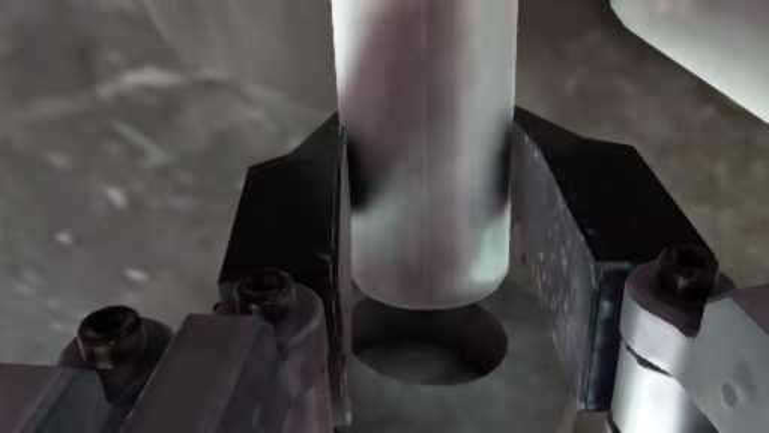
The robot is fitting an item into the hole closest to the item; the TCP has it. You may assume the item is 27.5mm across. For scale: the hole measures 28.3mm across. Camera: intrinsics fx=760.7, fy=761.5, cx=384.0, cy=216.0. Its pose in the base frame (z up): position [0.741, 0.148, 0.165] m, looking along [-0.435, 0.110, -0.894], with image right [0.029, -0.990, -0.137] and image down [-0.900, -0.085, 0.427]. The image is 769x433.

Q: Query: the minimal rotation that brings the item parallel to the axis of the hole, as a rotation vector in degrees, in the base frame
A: [0, -1, -7]
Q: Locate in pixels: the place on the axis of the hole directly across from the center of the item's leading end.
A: (430, 289)
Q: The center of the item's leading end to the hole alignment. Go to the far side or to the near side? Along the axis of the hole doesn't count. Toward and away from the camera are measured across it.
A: Near side
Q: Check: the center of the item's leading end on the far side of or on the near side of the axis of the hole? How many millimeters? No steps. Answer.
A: 6.4 mm to the far side
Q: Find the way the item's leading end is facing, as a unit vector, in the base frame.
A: [-1.00, -0.07, 0.01]
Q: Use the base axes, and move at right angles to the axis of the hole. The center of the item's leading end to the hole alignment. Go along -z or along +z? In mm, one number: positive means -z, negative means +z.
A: -6.4
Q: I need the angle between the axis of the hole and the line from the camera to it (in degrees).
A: 56
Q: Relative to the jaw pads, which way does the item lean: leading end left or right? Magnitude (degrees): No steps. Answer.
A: 1° left
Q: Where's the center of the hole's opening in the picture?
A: (424, 332)
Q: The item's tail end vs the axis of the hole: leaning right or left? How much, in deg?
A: 7° left
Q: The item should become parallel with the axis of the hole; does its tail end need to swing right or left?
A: Right
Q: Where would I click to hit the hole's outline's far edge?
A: (429, 289)
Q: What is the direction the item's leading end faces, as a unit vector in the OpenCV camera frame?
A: [0.04, 0.91, 0.42]
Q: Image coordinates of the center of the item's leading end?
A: (428, 270)
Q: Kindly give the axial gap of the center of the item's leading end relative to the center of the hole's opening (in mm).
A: 8.5
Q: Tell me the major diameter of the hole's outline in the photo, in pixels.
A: 168
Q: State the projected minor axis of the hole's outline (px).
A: 95
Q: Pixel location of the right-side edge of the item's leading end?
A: (508, 272)
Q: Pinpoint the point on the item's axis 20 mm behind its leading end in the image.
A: (426, 162)
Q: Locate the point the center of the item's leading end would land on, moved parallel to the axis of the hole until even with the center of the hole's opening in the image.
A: (423, 311)
